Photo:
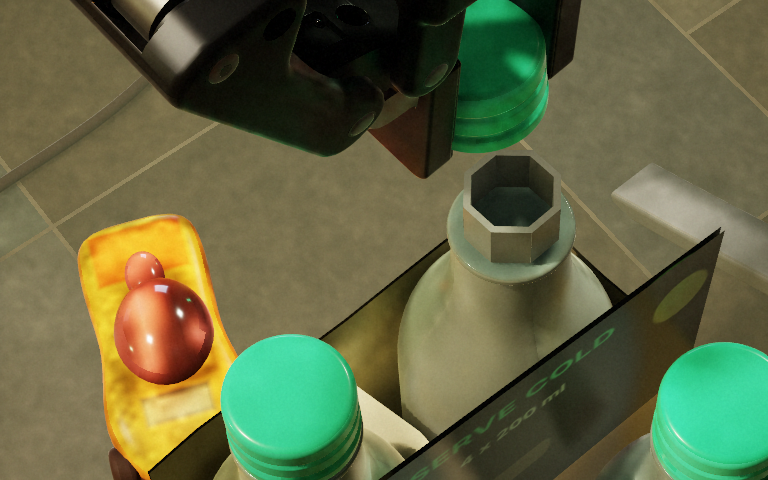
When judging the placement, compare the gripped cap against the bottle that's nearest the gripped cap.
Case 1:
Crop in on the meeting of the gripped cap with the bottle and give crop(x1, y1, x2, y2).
crop(270, 0, 610, 340)
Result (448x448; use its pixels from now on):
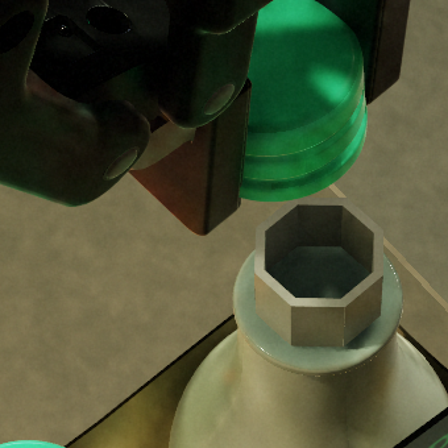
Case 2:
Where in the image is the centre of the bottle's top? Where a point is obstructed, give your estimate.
(319, 250)
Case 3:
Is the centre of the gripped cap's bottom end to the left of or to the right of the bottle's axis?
Left
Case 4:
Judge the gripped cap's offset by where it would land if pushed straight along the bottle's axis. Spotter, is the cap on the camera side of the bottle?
No
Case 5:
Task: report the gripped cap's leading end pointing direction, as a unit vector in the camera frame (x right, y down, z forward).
[0.10, 0.56, 0.82]
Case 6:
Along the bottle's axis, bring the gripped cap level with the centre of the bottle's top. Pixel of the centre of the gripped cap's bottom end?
(276, 234)
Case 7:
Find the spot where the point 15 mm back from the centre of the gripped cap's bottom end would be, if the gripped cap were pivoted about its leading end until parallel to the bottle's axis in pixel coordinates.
(275, 68)
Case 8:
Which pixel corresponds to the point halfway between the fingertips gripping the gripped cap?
(243, 108)
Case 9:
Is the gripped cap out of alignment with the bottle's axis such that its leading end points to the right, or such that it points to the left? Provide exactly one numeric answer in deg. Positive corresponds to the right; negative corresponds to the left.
3.3
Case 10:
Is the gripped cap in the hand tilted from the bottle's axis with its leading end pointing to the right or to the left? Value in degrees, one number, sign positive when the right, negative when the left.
3.3
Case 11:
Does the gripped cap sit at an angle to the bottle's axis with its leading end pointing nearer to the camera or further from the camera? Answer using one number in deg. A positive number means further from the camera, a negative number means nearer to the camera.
-4.1
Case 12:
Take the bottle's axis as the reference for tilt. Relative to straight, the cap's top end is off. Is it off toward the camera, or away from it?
away
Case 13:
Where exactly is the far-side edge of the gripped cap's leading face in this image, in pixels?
(276, 59)
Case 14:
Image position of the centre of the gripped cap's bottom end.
(275, 130)
